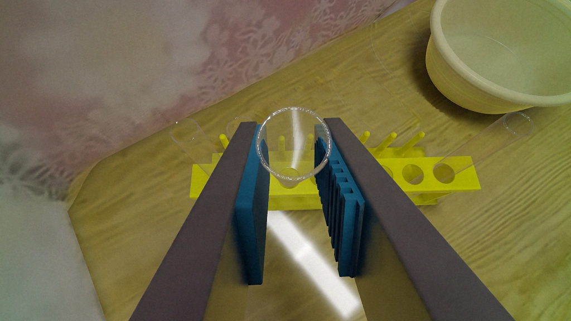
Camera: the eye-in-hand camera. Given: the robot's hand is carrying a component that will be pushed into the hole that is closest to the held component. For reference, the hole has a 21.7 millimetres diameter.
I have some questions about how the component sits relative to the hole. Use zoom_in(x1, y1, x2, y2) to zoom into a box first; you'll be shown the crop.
zoom_in(240, 120, 340, 220)
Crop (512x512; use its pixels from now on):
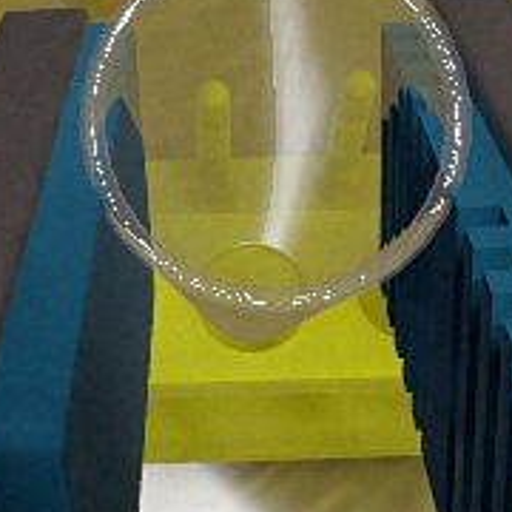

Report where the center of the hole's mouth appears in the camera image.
(251, 298)

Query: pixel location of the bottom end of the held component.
(250, 294)

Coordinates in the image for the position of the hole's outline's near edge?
(246, 352)

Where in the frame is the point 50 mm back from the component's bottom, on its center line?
(252, 278)

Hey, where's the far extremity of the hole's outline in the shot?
(256, 245)

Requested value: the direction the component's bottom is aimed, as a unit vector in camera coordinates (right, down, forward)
[0.01, 0.12, 0.99]

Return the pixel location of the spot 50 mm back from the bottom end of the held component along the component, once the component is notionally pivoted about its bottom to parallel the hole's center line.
(258, 200)

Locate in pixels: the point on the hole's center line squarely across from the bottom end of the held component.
(253, 283)

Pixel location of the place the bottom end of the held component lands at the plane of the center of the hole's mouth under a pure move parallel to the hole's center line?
(249, 308)

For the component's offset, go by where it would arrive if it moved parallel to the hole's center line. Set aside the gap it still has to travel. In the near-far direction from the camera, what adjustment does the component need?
Move it farther from the camera.

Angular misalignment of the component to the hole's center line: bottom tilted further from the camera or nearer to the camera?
Further

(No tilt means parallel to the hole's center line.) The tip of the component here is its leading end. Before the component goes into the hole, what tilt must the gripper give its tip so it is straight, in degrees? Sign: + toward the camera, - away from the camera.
+14°
